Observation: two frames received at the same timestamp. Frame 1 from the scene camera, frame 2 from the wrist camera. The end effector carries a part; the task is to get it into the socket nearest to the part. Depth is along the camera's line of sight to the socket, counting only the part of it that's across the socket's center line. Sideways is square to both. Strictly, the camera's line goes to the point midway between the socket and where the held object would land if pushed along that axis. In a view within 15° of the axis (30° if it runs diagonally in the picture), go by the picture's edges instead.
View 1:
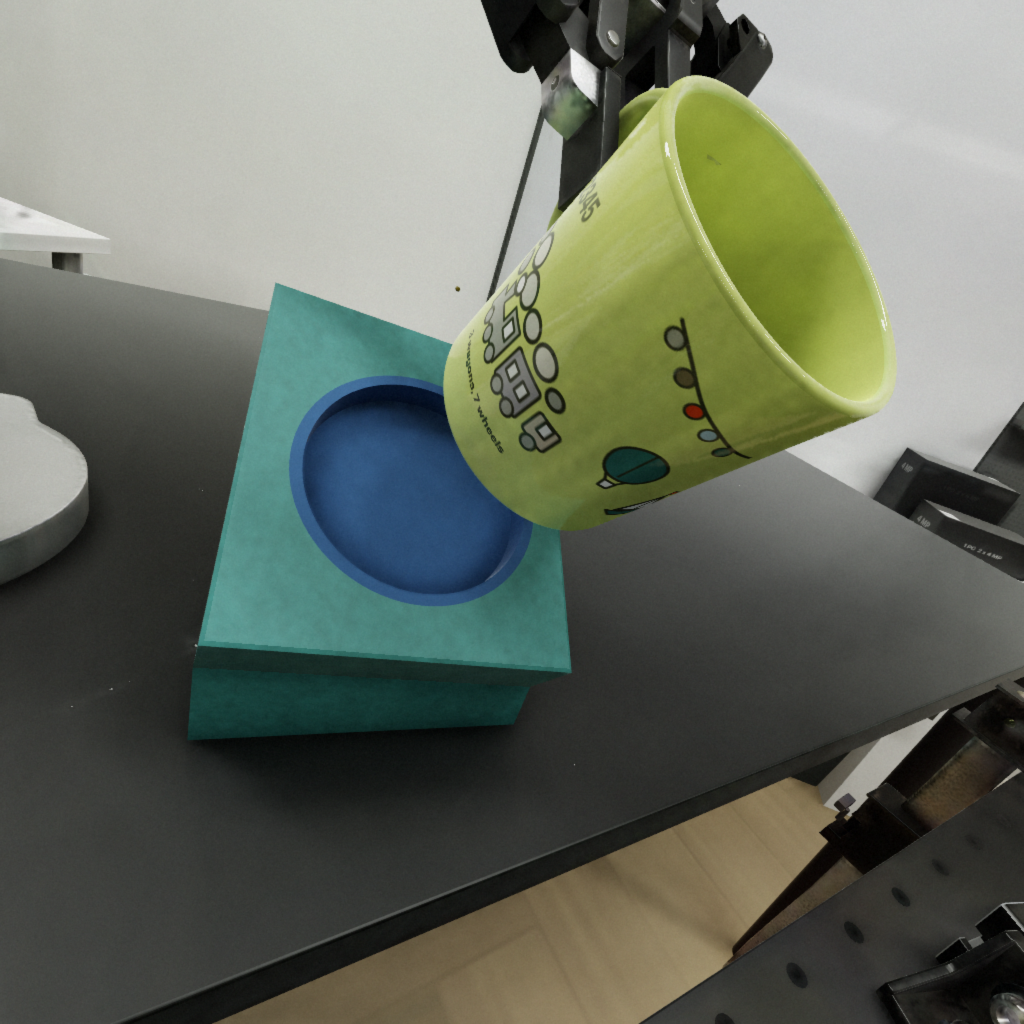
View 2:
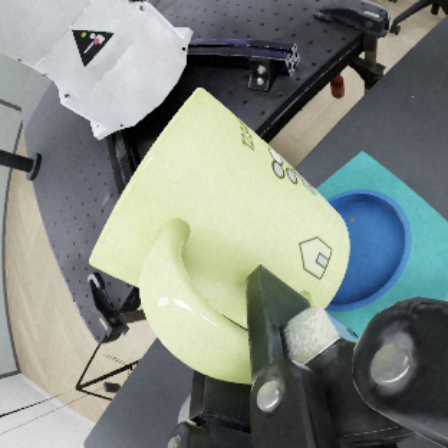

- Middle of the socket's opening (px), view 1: [424, 482]
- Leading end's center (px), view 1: [545, 419]
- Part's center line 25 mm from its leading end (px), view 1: [591, 387]
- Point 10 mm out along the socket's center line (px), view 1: [434, 469]
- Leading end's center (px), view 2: [287, 266]
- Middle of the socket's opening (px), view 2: [344, 244]
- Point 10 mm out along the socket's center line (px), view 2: [338, 237]
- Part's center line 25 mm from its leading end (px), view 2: [256, 246]
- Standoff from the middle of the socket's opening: 36.9 mm
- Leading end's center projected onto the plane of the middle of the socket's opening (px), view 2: [317, 286]
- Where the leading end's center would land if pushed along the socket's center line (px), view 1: [497, 468]

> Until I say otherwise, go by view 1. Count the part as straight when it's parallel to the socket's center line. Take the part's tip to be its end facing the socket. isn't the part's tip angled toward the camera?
no

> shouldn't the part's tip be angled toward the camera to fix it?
yes

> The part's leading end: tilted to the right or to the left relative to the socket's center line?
Left

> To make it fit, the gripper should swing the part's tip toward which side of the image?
Right

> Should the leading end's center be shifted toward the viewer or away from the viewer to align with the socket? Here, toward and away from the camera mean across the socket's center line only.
Toward

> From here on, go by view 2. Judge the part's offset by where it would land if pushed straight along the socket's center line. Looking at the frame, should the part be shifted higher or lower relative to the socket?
Higher

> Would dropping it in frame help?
No
